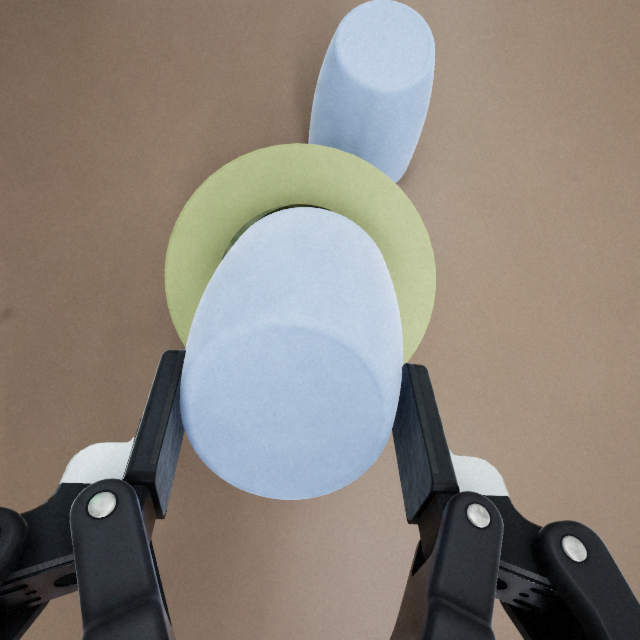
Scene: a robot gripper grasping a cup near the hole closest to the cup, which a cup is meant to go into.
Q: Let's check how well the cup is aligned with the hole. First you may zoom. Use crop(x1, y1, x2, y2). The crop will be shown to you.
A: crop(190, 150, 500, 460)
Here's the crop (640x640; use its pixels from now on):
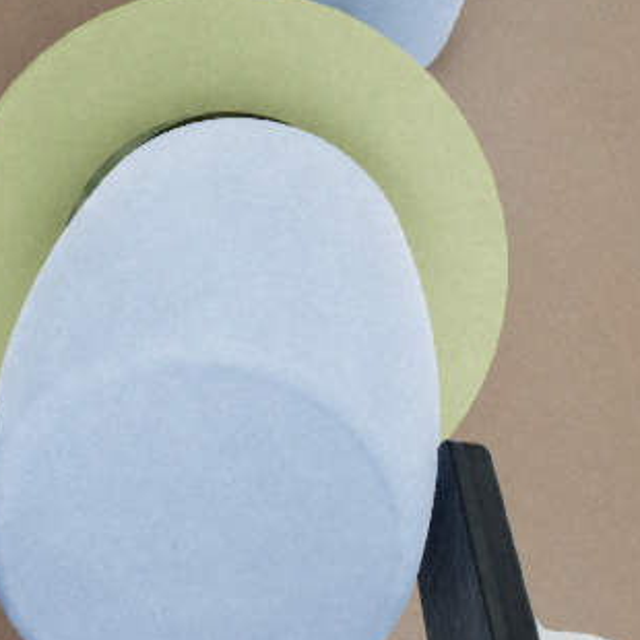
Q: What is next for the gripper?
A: Swing the cup's tail end 6° up in the image, pivoting on its leading end. Shift the cup 3.3 mm left and 0.6 mm up in the image. Then guide it straight in.
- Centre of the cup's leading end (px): x=239, y=294
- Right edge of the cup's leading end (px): x=412, y=294
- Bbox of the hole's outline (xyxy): [58, 111, 395, 444]
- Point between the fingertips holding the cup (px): x=218, y=442
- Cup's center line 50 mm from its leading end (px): x=226, y=377
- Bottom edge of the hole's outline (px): x=228, y=444
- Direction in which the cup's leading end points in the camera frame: [0.02, -0.35, 0.94]
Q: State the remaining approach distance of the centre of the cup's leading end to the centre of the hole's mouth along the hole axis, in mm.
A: Unclear when looking along the axis: roughly 3 to 25 mm. A side view would settle it.
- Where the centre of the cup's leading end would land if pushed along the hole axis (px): x=240, y=288
